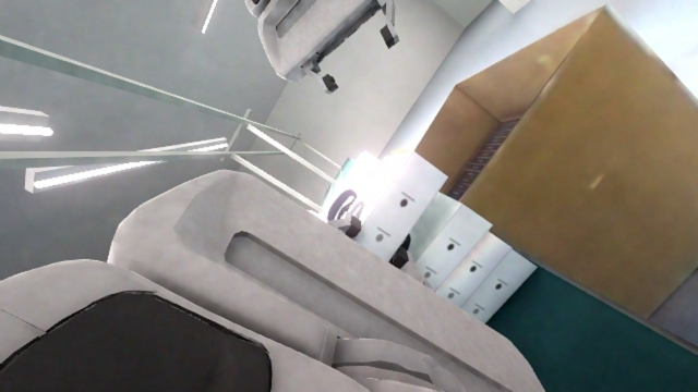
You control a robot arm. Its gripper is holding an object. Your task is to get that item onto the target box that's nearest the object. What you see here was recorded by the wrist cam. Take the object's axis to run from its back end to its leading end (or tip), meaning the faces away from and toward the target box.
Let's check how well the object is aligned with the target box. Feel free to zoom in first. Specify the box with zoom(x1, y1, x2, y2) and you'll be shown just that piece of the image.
zoom(220, 62, 550, 392)
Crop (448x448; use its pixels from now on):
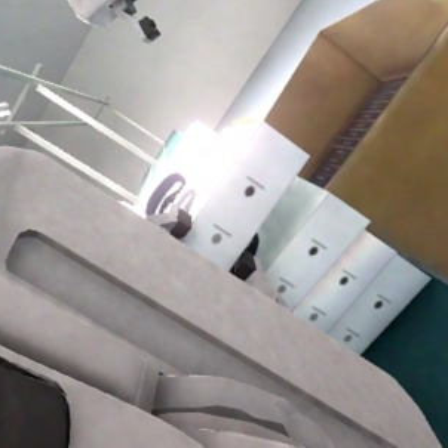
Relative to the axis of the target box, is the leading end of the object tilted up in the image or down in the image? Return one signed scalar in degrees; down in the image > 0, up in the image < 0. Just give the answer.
1
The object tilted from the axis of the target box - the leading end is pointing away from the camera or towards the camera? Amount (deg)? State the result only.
0 deg
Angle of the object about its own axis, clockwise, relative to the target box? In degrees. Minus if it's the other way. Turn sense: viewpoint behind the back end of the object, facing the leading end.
-7
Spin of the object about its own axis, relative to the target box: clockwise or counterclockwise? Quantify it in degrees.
7 deg counterclockwise
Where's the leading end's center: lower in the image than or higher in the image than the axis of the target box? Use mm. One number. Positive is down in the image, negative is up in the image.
0.7
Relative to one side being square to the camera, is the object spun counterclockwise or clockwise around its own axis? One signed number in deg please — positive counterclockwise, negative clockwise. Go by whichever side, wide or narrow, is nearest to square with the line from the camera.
-11
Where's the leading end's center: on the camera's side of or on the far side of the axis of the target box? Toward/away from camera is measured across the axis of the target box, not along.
camera's side
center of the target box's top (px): (233, 261)
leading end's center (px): (211, 249)
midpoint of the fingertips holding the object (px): (208, 237)
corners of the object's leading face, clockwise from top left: (256, 152), (310, 156), (147, 386), (147, 309)
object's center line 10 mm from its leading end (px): (199, 241)
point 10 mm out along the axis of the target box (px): (223, 255)
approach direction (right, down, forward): [0.83, 0.53, 0.15]
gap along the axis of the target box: 27.8 mm
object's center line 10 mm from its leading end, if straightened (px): (199, 242)
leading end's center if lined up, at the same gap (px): (204, 243)
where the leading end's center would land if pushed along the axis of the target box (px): (243, 268)
